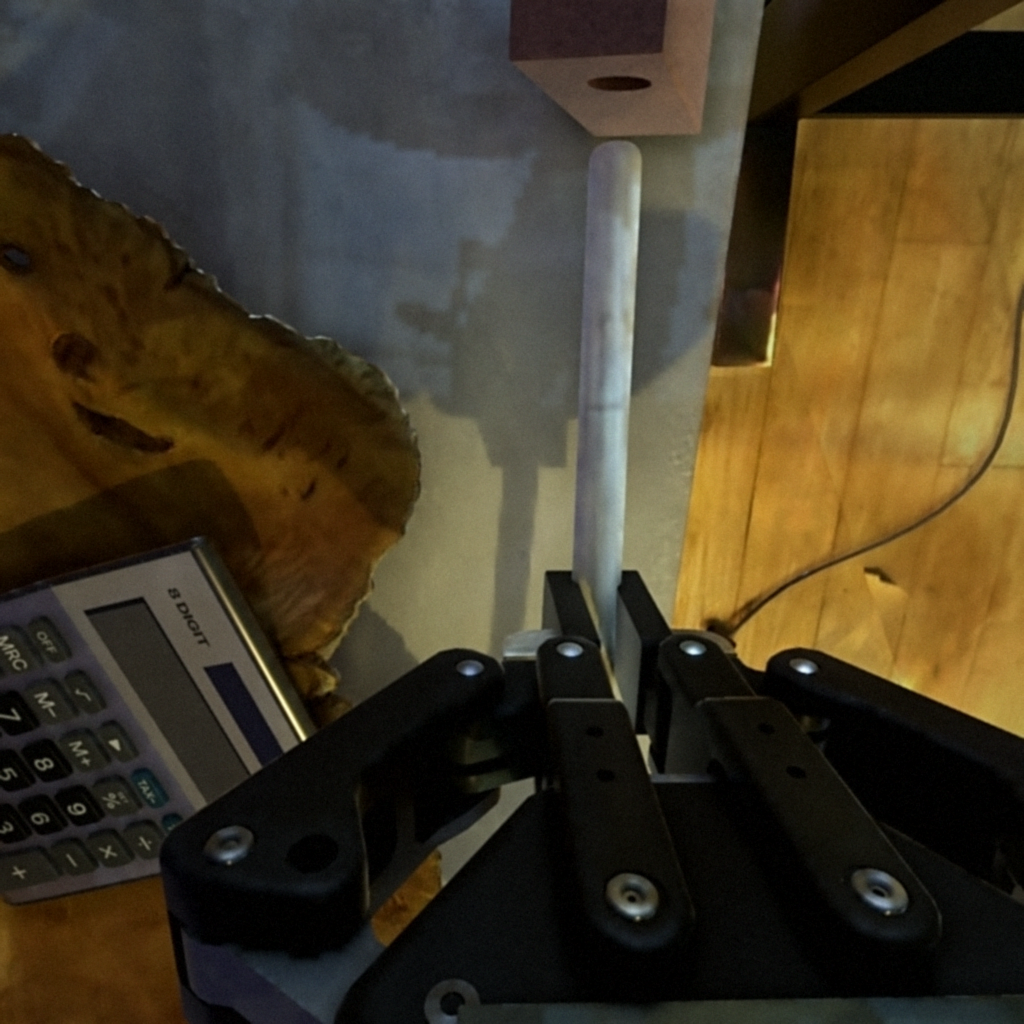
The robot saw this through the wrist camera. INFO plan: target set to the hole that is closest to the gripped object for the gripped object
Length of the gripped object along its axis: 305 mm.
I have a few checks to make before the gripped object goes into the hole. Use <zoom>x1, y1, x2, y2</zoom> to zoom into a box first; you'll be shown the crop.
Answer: <zoom>500, 20, 790, 310</zoom>
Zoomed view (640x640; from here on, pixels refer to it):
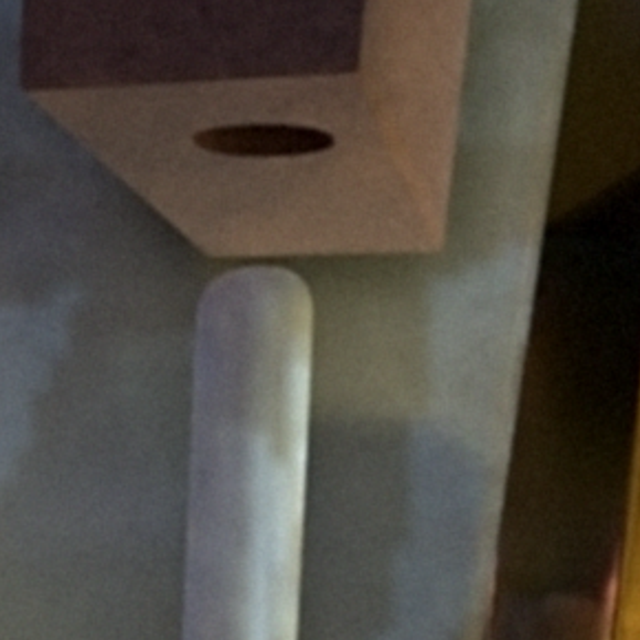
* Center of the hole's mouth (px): [263, 141]
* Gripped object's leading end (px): [256, 271]
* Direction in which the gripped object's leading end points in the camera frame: [0.02, -0.99, -0.15]
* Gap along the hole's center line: 10.5 mm
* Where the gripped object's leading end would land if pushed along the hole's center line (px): [266, 147]
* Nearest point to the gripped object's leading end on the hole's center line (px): [252, 266]
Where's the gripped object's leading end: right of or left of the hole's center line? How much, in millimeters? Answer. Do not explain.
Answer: Right, 0.4 mm
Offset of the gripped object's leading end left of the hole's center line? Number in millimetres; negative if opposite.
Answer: -0.4
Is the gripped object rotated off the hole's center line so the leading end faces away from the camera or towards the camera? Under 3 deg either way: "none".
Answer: Away
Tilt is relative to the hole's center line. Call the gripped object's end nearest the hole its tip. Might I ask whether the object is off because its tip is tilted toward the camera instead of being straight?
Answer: No
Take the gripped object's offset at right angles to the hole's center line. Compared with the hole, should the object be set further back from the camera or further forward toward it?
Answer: Further forward
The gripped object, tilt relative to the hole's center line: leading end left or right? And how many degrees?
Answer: Left, 3 deg
